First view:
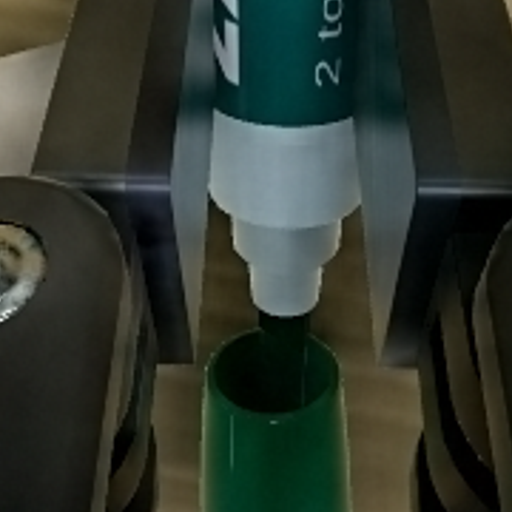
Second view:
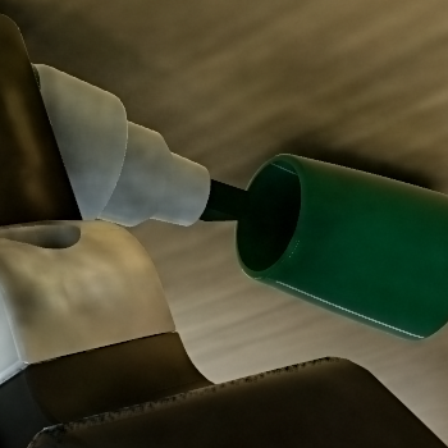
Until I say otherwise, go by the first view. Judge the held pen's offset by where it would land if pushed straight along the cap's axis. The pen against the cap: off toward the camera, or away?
toward the camera

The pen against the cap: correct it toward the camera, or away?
away

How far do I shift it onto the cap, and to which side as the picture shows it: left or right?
2.4 mm to the left

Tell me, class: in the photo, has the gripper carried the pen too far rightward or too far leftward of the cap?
It has carried it too far rightward.

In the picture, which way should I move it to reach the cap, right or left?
left
